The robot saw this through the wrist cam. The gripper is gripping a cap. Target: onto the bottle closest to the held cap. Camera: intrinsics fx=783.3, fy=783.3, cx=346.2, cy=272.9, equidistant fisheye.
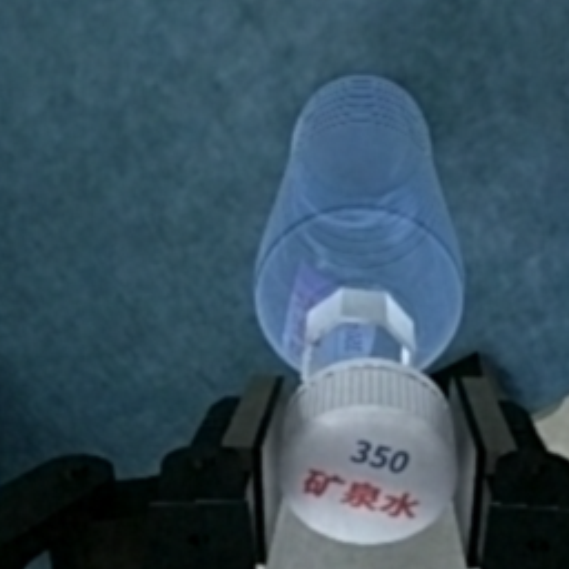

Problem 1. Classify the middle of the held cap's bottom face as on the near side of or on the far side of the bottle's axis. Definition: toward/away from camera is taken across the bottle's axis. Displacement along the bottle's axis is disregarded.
Near side
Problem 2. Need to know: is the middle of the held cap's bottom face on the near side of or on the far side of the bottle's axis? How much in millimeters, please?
Near side, 5.2 mm
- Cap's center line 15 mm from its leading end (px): (368, 476)
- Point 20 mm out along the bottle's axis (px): (357, 418)
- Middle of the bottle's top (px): (357, 365)
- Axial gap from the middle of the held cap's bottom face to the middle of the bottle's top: 29.8 mm
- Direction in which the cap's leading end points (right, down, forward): [0.03, -0.42, 0.91]
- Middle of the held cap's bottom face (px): (368, 428)
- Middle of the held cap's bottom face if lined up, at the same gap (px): (356, 448)
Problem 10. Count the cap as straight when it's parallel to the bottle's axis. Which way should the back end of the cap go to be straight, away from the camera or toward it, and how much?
Away from the camera, 3 degrees.
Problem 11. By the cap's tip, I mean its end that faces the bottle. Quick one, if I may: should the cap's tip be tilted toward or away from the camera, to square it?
Toward
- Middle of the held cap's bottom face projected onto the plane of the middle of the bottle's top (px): (368, 346)
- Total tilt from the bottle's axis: 3°
